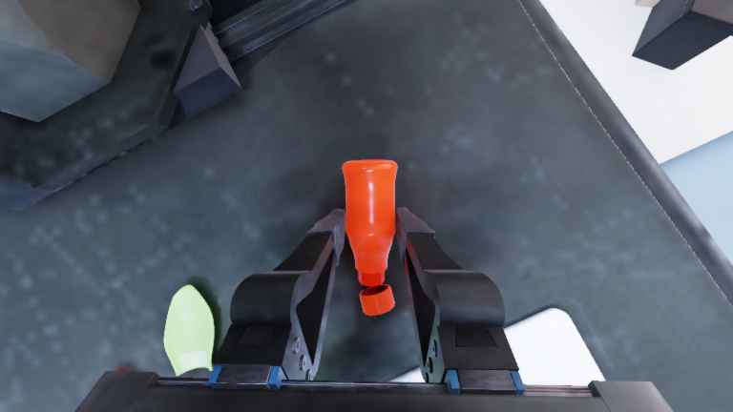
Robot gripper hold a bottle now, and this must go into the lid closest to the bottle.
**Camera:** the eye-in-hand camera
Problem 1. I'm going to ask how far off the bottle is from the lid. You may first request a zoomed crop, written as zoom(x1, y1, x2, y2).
zoom(300, 190, 420, 310)
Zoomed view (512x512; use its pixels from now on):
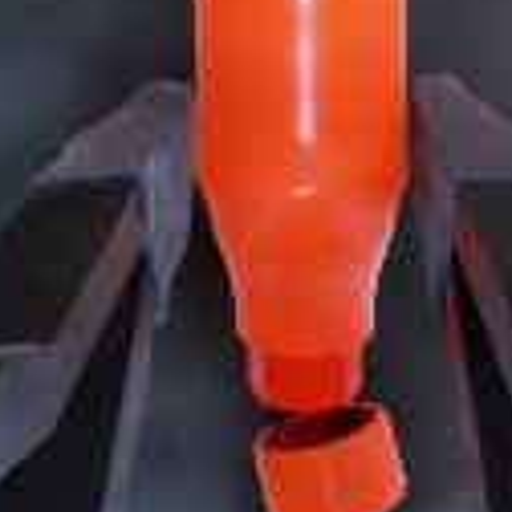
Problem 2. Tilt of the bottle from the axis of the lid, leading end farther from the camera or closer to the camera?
Farther
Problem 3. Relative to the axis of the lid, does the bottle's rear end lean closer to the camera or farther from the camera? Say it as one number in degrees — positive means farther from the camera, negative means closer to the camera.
-15.1
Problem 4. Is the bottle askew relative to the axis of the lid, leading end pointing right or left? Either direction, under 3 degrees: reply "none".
Left
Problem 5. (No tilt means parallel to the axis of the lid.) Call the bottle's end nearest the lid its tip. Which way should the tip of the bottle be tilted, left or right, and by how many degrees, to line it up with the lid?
Right, 12.4 degrees
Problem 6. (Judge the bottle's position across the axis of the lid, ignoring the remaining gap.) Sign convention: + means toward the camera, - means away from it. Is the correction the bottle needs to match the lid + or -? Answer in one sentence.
The correction is -.
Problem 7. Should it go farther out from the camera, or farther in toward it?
Farther out from the camera, 5.7 mm.
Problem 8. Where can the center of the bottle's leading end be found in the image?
(306, 385)
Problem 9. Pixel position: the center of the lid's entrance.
(319, 427)
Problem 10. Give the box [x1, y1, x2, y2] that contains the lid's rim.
[262, 405, 375, 450]
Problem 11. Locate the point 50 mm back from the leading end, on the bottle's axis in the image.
(300, 41)
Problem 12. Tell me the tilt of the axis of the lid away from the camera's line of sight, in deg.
74.1 degrees
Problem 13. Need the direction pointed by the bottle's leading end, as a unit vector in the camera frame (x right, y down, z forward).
[0.02, 0.97, 0.22]
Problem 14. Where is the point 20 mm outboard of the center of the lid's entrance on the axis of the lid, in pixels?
(285, 295)
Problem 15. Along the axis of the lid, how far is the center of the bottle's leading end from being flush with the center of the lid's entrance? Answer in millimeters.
7.8 mm
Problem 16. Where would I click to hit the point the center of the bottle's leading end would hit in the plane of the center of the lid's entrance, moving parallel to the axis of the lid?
(319, 438)
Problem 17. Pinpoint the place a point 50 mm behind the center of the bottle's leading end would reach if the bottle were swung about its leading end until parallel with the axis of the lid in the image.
(218, 46)
